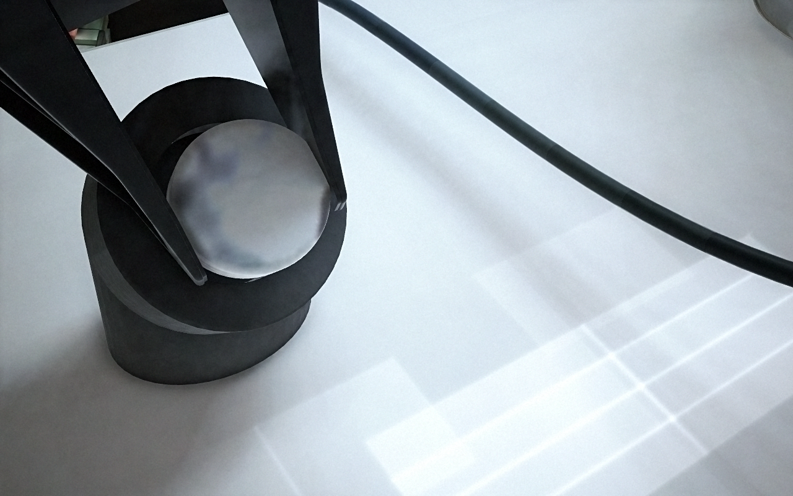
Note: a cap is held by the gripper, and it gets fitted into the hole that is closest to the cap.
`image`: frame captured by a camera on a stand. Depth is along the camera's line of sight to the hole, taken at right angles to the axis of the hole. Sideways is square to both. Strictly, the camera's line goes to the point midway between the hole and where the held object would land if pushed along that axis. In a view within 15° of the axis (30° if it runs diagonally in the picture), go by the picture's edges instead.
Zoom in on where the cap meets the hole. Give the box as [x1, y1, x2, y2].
[70, 50, 400, 380]
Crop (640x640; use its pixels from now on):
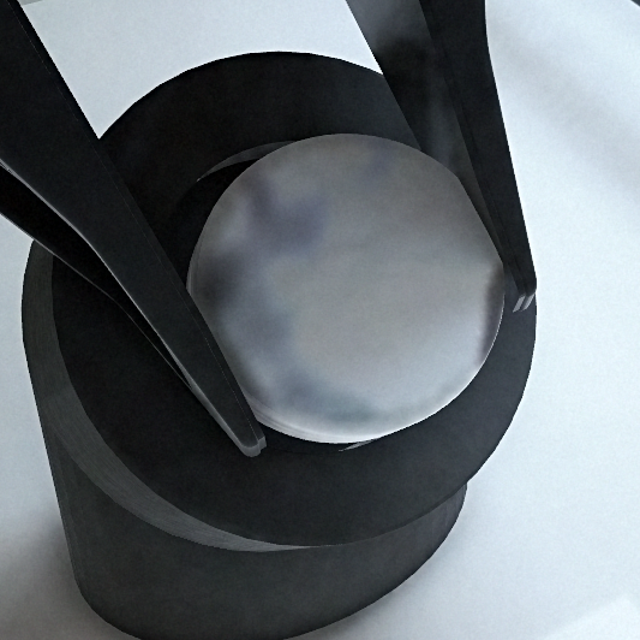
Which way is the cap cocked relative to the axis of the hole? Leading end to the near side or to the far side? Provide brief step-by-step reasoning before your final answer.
If it were straight, the cap would be seen about 21° from end-on
It's seen about 10° from end-on
Its back end leans 21 - 10 = 11° to the near side, so its leading end points to the far side
Answer: Far side
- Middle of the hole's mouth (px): [312, 295]
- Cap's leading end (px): [336, 299]
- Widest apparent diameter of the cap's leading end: 296 px
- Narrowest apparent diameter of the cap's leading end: 284 px
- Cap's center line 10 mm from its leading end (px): [346, 290]
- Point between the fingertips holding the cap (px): [402, 367]
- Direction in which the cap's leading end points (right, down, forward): [-0.29, 0.07, 0.95]
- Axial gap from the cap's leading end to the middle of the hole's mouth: 8.8 mm
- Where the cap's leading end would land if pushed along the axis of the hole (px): [317, 308]
